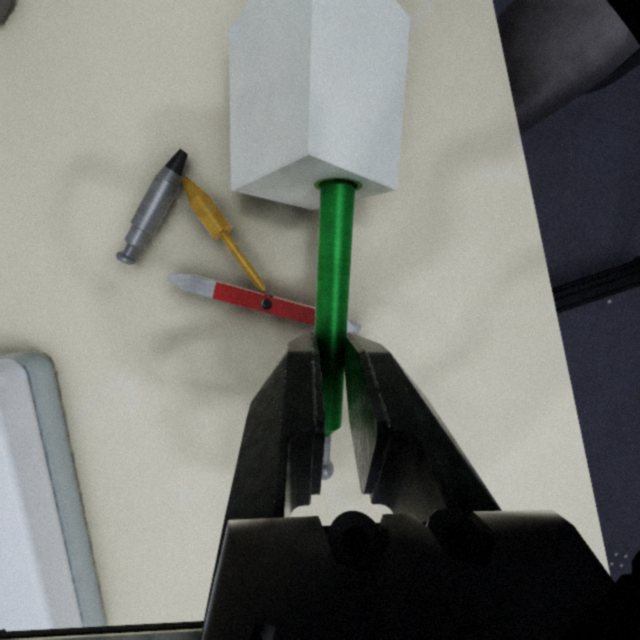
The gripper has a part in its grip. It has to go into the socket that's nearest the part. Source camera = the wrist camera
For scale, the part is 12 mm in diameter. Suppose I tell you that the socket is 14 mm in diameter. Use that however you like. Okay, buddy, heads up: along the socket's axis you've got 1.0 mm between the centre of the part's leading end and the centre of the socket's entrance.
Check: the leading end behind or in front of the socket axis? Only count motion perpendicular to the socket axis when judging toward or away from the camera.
In front
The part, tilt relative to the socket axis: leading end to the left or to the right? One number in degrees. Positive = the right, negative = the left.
+0.4
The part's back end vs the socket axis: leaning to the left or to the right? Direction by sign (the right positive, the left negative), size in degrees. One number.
-0.4
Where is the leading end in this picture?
x=337, y=186
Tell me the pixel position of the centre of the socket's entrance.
x=337, y=185
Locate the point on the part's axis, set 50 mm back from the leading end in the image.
x=330, y=329
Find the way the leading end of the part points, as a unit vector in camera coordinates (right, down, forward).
[0.04, -0.99, -0.14]
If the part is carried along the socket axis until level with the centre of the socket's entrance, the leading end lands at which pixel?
x=337, y=183
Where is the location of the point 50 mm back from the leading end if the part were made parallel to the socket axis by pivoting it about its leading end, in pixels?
x=331, y=329
